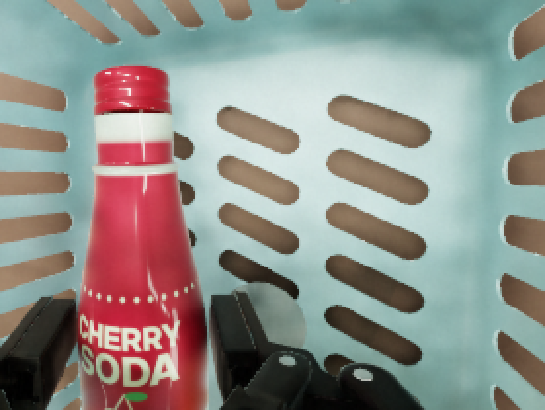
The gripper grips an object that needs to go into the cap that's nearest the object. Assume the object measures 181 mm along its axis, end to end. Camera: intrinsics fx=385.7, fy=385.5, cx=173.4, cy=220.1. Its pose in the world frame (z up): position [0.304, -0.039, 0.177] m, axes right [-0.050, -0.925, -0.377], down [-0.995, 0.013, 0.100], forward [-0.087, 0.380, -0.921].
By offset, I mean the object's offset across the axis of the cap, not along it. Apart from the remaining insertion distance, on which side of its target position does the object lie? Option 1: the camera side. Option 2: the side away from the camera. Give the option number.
1

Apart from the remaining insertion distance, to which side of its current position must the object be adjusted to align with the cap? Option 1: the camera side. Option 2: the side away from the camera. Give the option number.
2

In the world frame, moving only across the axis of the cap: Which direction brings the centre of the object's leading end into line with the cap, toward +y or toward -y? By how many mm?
+y, 8.4 mm

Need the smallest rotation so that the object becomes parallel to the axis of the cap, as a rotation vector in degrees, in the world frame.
[0, 6, 4]

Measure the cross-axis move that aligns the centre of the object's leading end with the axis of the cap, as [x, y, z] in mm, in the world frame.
[0.0, 8.4, -15.9]

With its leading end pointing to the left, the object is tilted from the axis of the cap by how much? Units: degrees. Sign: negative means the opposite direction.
-1

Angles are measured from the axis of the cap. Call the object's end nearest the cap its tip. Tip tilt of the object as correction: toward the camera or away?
As correction, the tip should be tilted 7° away from the camera.

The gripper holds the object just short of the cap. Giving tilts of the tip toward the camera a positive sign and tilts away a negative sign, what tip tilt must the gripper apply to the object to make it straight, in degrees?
-7°
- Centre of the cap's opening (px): (133, 116)
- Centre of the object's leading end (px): (133, 116)
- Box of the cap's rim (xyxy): [97, 109, 168, 123]
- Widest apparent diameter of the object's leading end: 78 px
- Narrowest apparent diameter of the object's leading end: 5 px
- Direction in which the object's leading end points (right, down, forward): [-0.02, -0.98, -0.20]
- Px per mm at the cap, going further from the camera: 0.4
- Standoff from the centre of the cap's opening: 3.1 mm
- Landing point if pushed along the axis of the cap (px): (133, 107)
